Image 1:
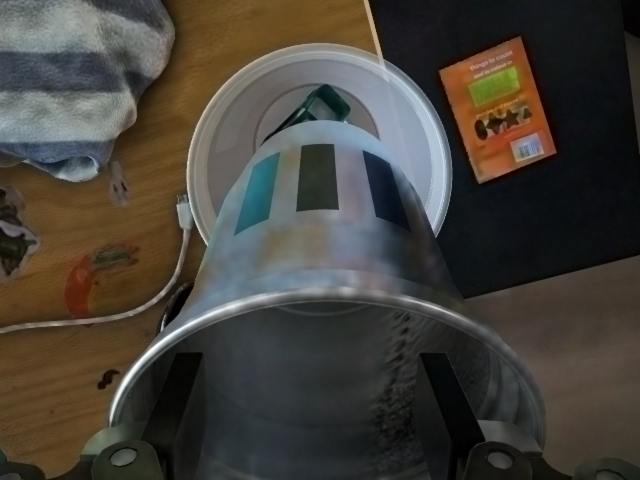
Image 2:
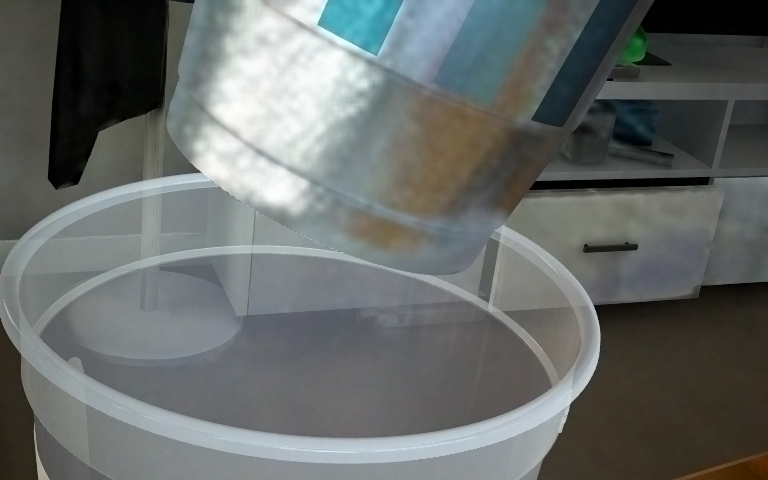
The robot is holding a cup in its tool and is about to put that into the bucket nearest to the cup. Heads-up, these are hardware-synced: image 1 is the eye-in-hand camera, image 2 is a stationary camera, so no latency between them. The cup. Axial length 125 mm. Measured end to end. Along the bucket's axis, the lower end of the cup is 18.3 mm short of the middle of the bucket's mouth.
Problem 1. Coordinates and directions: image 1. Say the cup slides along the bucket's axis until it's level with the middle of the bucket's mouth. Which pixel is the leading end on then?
(320, 186)

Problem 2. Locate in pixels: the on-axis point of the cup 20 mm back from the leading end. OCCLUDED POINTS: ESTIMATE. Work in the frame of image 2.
(365, 95)

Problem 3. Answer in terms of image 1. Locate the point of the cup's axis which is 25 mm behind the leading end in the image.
(322, 226)

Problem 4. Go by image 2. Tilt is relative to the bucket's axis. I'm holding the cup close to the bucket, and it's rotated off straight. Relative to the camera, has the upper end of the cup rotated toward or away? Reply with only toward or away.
away

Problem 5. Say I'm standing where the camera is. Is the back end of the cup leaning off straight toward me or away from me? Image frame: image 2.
Away

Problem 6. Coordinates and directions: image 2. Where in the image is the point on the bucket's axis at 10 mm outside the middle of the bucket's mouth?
(312, 230)

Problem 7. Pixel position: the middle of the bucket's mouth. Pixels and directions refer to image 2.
(307, 276)

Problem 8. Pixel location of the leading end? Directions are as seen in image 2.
(322, 189)

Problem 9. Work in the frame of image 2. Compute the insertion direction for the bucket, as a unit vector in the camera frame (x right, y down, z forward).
[-0.12, 0.91, 0.40]

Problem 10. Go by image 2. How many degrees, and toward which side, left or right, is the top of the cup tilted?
18 degrees, right

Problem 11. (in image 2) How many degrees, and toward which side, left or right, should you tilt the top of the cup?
18 degrees, left

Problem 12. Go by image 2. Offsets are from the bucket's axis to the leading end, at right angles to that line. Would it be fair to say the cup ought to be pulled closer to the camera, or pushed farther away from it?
pulled

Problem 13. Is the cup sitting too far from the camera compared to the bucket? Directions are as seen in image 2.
Yes

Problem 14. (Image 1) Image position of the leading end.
(321, 193)

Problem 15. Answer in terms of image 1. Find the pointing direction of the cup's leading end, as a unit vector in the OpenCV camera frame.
[-0.02, -0.55, 0.84]

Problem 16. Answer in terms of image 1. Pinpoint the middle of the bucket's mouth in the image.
(319, 183)

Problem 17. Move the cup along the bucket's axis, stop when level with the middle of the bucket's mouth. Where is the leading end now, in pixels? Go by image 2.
(313, 275)
